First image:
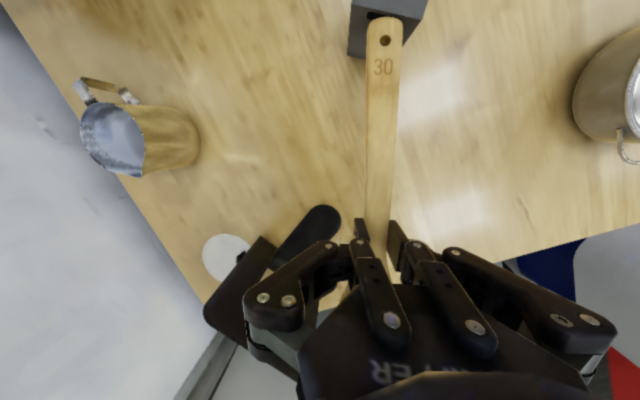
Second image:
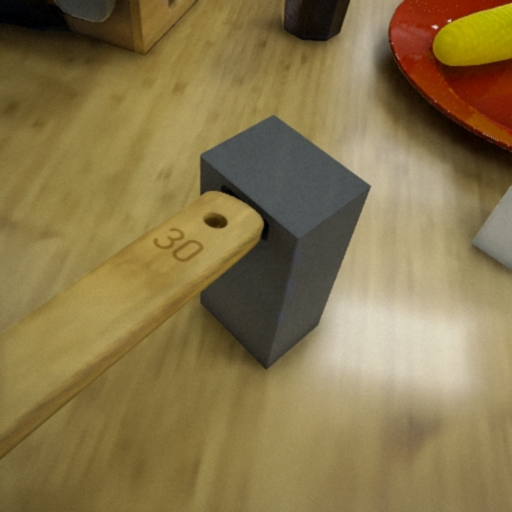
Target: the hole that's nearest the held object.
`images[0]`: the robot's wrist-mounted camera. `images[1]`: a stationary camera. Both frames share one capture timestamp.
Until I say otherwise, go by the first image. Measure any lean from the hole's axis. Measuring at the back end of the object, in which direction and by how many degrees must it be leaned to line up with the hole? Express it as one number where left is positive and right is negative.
+13°

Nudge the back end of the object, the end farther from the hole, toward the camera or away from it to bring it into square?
Away from it

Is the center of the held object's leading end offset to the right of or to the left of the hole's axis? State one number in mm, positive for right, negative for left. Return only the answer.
1.1

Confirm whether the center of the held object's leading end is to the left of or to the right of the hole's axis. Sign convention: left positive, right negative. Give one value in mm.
-1.1

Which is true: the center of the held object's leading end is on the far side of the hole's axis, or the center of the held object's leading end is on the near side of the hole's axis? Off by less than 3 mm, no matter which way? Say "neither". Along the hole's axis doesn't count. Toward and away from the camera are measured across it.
near side

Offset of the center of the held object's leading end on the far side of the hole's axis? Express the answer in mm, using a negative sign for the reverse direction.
-3.7

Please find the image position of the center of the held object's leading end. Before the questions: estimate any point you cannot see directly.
(384, 20)

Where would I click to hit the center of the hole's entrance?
(383, 18)

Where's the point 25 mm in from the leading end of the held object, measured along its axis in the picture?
(383, 56)

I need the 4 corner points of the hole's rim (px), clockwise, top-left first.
(367, 10), (402, 18), (398, 26), (366, 18)

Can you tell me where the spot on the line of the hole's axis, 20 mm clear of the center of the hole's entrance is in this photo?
(375, 49)

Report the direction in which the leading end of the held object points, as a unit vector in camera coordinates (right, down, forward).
[0.03, -1.00, -0.08]

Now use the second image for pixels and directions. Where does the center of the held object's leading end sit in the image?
(241, 210)

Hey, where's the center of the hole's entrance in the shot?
(243, 212)

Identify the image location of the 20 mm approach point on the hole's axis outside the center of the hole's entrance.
(201, 240)

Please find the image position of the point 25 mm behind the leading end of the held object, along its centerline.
(198, 243)

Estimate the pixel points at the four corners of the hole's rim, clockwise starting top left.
(221, 182), (269, 223), (266, 243), (220, 202)

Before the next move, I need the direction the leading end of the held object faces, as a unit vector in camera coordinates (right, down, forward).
[0.53, -0.49, 0.70]

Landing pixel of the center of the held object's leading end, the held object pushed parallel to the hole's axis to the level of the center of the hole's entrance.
(246, 206)

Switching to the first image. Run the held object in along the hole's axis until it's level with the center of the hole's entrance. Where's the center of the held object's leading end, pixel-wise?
(385, 16)

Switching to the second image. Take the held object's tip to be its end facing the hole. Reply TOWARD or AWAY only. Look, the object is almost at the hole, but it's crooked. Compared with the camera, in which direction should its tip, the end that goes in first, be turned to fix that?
TOWARD

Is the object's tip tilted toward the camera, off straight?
No.

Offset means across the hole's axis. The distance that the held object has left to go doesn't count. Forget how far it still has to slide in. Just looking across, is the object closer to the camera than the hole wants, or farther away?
closer

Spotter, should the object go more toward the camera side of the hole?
No
